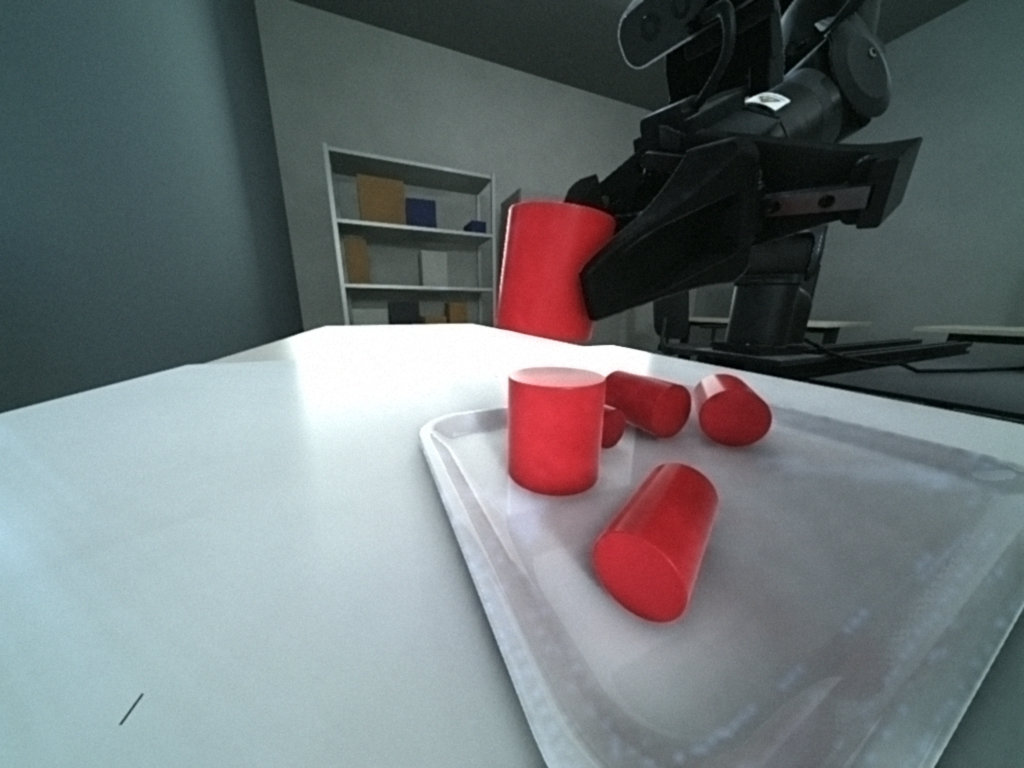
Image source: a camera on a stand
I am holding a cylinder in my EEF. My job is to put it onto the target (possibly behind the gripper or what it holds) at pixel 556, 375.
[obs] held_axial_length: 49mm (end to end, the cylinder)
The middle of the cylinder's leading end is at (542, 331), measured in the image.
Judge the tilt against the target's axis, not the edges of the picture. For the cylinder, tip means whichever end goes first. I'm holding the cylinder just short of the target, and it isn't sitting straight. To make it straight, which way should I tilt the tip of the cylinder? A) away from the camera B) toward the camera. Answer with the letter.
B
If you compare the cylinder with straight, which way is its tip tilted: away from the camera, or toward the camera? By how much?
Away from the camera, 3 degrees
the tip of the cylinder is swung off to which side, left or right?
left
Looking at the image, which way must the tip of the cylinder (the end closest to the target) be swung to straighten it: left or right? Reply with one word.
right
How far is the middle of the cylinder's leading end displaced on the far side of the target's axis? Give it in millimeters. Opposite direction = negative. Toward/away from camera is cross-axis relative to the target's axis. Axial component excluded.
8
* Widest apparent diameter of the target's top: 99 px
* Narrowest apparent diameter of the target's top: 21 px
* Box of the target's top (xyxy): [507, 366, 606, 387]
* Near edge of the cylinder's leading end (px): (540, 338)
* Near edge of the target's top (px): (557, 387)
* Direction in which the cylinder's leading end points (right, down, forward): [-0.14, 0.94, 0.31]
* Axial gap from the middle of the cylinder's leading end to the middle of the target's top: 20 mm
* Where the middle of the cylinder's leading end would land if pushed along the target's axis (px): (541, 371)
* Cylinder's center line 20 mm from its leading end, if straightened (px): (543, 287)
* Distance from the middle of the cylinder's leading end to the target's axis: 10 mm
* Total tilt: 9 degrees
